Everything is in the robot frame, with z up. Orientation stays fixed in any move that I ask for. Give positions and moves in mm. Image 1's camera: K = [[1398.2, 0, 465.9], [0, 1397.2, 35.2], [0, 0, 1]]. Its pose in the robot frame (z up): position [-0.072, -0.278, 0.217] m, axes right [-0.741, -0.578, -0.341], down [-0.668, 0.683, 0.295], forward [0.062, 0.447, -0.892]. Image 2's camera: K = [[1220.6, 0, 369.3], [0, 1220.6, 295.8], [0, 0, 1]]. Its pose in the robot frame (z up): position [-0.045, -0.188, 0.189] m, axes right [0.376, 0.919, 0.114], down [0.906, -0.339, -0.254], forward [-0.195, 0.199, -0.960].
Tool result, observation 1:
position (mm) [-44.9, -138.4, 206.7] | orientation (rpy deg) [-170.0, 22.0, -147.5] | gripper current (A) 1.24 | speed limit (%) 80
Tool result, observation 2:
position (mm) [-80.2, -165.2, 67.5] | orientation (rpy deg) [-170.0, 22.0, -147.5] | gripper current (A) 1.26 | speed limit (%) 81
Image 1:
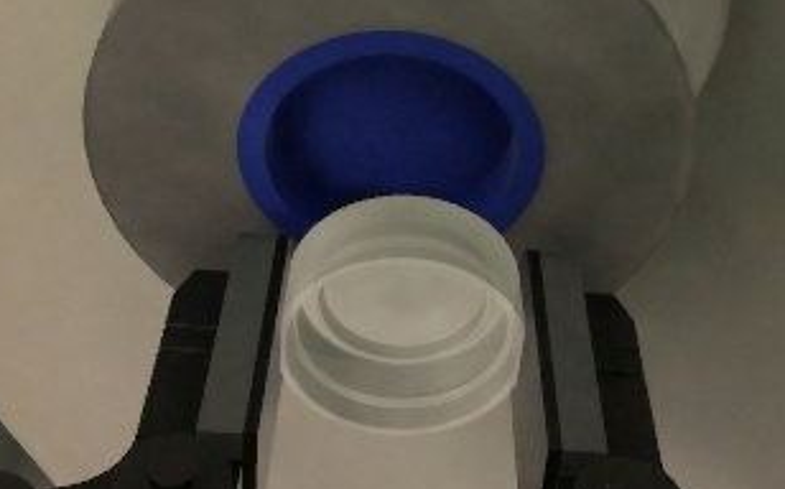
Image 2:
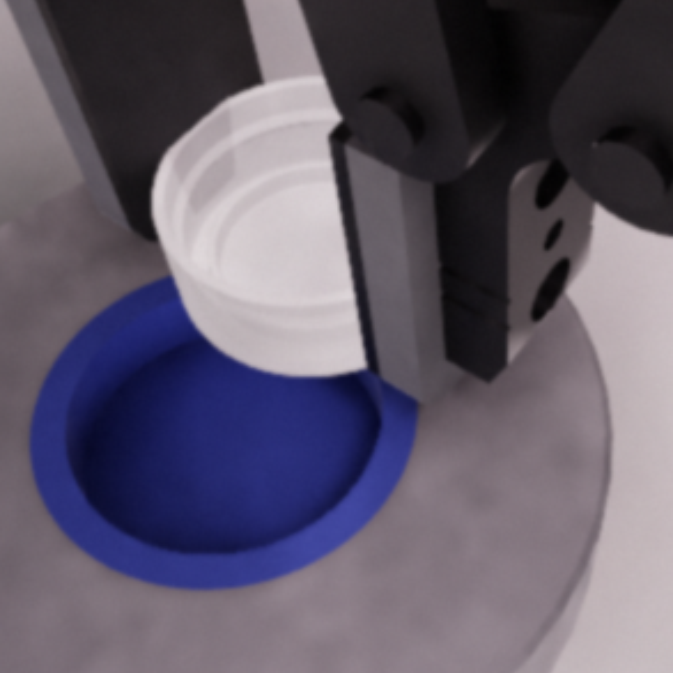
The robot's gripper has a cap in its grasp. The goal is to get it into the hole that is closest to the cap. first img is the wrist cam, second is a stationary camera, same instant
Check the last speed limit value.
81%
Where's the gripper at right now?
[-80.2, -165.2, 67.5]
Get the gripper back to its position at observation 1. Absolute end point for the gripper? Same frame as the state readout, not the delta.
[-44.9, -138.4, 206.7]
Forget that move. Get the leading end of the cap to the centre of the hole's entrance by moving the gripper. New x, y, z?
[-68.1, -181.1, 71.6]
